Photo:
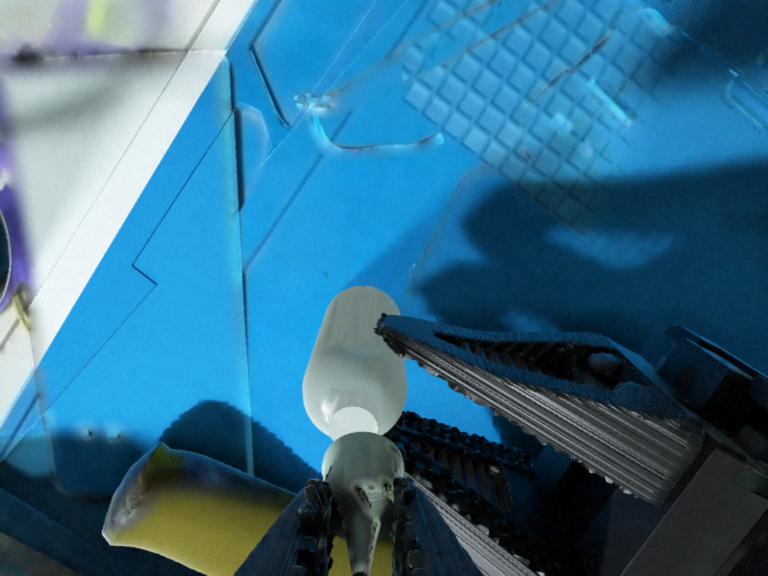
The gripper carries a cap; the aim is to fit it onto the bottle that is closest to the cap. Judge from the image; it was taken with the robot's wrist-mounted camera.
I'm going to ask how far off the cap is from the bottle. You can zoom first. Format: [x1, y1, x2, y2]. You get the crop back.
[250, 286, 540, 576]
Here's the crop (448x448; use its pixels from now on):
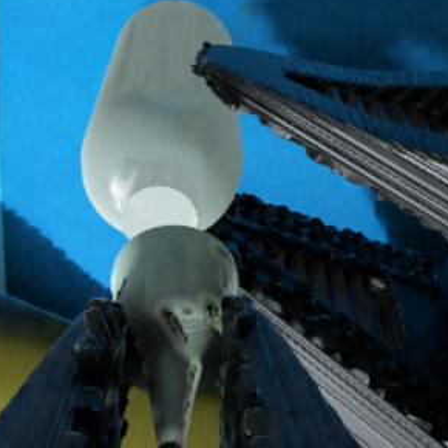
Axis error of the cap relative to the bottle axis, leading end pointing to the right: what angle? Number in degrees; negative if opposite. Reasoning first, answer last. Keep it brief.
Leading end at (174, 275)
20 mm back along its center line: (170, 416)
If it were straight, that would be at (167, 393)
The difference has a component of 4.7 px to the right
At about 10.37 px/mm, that's 4.7 / 10.37 = 0.5 mm
Its tail end leans asin(0.5 / 20) = 1° that way, so its leading end points to the left
So: -1
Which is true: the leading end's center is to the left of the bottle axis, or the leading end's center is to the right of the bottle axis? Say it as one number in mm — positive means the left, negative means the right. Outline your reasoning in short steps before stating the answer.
Leading end at (174, 275), bottle at (159, 220)
Gap along the axis ≈ 20.7 mm
Pushed straight on, it lands at (179, 192)
Its miss has a component of 18.1 px to the right
Scale that way ≈ 7.05 px/mm
Offset = 18.1 / 7.05 = 2.6 mm
So: -2.6
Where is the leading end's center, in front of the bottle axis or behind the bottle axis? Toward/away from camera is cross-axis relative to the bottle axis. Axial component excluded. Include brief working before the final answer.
Leading end at (174, 275), bottle at (159, 220)
Gap along the axis ≈ 20.7 mm
Pushed straight on, it lands at (179, 192)
Its miss has a component of 29.4 px toward the viewer
Scale that way ≈ 6.36 px/mm
Offset = 29.4 / 6.36 = 4.6 mm
So: in front
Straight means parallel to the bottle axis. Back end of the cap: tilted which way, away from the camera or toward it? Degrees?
Away from the camera, 8°
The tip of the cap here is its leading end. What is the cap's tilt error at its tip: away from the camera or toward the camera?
The tip is off by 8° toward the camera.
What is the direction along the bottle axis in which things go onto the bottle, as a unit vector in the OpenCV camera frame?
[0.00, -0.26, 0.96]
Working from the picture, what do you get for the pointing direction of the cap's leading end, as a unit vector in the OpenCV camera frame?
[-0.01, -0.39, 0.92]
